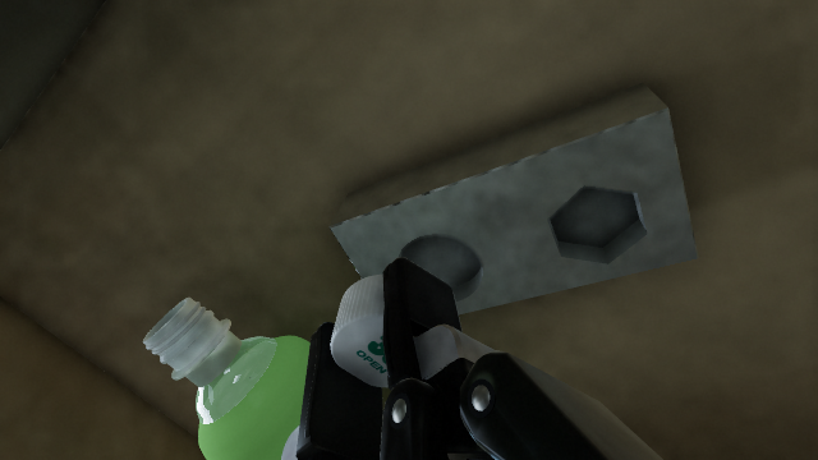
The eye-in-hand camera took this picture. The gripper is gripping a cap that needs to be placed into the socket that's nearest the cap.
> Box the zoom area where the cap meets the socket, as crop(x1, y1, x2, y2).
crop(280, 160, 520, 400)
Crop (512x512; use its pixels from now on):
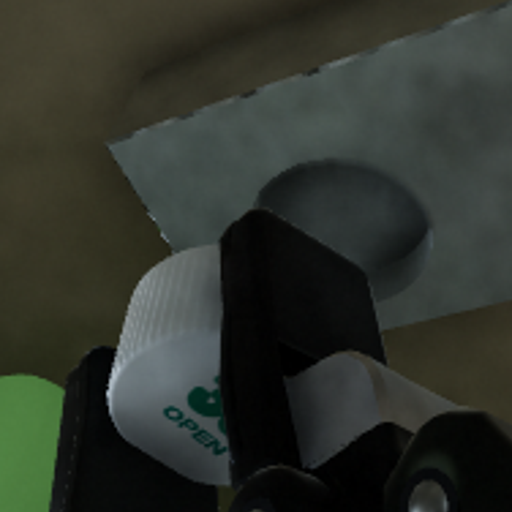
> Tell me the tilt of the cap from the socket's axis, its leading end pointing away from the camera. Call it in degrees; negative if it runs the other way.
-1
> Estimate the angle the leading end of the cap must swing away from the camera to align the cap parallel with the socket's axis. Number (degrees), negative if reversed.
1
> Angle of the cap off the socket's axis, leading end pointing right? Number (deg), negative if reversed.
-6
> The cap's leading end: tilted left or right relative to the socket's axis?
Left
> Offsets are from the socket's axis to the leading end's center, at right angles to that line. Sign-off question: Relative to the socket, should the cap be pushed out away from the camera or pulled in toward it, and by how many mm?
Out away from the camera, 5.6 mm
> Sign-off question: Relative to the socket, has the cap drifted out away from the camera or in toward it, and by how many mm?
In toward the camera, 5.6 mm
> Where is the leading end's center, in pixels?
[235, 326]
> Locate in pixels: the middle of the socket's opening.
[339, 236]
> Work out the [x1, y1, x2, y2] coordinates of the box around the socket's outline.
[248, 159, 431, 305]
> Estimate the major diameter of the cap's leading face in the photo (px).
215 px
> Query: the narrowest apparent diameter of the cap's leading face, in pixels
154 px
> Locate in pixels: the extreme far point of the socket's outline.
[321, 303]
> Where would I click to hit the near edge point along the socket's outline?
[358, 161]
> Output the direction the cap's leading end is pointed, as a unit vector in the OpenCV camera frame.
[0.07, -0.56, 0.82]
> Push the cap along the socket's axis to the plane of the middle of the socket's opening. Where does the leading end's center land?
[273, 193]
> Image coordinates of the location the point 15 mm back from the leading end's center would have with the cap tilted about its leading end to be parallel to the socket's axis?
[212, 407]
